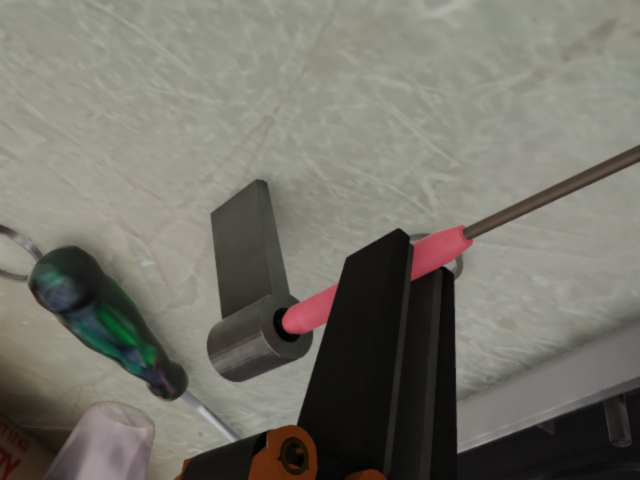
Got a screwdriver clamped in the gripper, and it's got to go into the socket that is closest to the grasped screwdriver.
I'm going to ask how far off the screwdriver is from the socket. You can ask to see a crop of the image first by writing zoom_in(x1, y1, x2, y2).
zoom_in(230, 280, 340, 390)
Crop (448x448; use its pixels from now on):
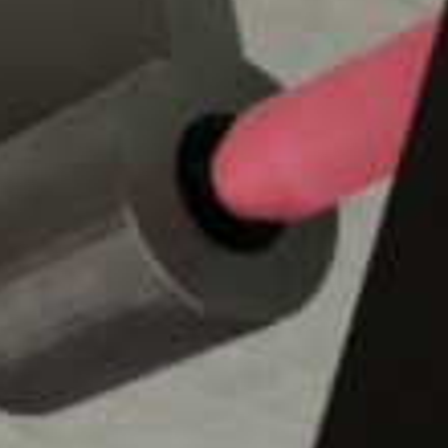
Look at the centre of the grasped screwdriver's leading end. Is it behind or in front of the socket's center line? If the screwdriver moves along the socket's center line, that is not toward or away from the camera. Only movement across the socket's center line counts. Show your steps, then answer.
Leading end at (243, 179), socket at (233, 182)
Gap along the axis ≈ 5.9 mm
Pushed straight in, it lands at (197, 201)
Its miss has a component of 40.4 px toward the viewer
Scale that way ≈ 8.51 px/mm
Offset = 40.4 / 8.51 = 4.7 mm
Answer: in front
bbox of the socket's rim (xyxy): [176, 113, 289, 254]
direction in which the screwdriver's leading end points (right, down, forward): [-0.68, 0.40, 0.62]
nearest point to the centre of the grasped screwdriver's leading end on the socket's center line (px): (279, 161)
